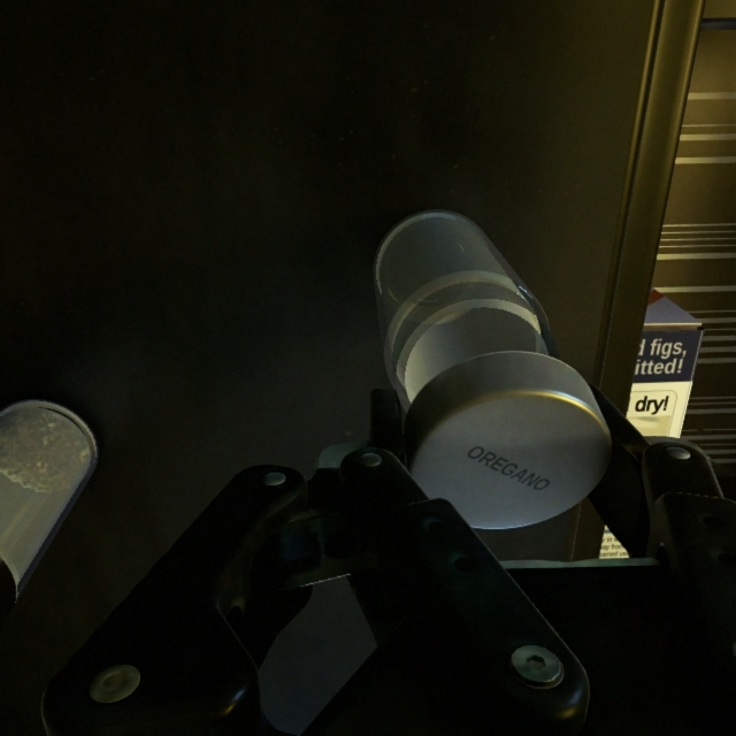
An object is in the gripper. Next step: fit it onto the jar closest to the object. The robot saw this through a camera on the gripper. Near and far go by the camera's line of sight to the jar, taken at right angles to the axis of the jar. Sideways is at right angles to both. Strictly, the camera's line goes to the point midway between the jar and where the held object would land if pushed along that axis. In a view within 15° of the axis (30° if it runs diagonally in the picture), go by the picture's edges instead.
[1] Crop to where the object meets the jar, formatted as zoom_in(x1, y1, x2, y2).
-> zoom_in(280, 170, 670, 560)
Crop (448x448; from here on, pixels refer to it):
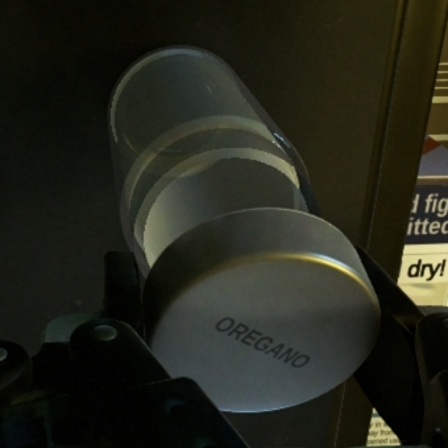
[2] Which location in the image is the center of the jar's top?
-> [217, 212]
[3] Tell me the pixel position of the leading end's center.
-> [250, 292]
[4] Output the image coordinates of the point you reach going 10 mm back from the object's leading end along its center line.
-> [259, 328]
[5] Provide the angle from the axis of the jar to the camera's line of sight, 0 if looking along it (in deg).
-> 27
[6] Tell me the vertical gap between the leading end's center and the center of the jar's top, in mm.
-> 20.4
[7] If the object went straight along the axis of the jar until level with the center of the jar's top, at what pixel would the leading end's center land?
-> [230, 246]
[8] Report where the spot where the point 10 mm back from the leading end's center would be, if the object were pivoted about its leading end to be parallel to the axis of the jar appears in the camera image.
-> [261, 319]
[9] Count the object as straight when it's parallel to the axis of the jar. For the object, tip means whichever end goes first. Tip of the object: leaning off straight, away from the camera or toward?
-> Toward
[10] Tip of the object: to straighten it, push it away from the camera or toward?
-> Away
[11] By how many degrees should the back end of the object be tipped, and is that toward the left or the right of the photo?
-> 6°, toward the right.
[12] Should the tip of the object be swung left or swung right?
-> It should be swung left.
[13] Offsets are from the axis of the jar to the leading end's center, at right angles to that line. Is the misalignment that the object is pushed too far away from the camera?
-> Yes
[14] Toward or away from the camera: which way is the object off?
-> Away from the camera
